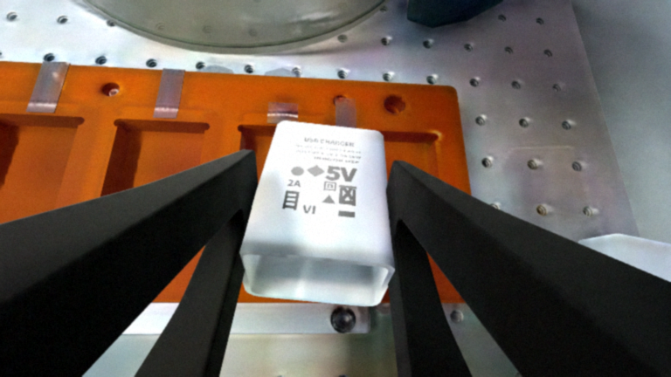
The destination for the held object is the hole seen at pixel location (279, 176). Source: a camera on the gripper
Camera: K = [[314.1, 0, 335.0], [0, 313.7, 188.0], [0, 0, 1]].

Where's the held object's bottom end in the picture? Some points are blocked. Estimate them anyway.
(320, 228)
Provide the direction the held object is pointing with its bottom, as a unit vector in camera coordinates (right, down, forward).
[-0.09, 0.65, 0.75]
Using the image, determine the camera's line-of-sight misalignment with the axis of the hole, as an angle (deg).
21 deg
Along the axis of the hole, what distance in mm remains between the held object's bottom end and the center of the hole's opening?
27.2 mm
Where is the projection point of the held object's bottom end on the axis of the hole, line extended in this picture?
(273, 148)
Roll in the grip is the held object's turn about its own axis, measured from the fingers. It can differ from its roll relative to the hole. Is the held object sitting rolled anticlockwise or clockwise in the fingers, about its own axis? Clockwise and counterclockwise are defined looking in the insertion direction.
clockwise
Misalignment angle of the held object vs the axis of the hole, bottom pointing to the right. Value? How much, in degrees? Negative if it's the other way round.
-1
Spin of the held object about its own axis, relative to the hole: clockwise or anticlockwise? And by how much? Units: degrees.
clockwise, 5 deg
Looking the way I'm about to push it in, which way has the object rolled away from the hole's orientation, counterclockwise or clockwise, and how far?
Clockwise, 5°.
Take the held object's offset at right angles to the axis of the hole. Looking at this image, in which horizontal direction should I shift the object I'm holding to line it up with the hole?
To the left.
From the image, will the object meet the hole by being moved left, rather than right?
Yes
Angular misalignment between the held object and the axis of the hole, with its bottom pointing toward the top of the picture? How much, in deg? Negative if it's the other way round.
-23
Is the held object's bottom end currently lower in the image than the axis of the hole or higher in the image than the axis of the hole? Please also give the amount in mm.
lower, 26.3 mm
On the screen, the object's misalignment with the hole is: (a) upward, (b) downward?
(b) downward
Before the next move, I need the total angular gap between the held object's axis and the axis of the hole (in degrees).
23 deg
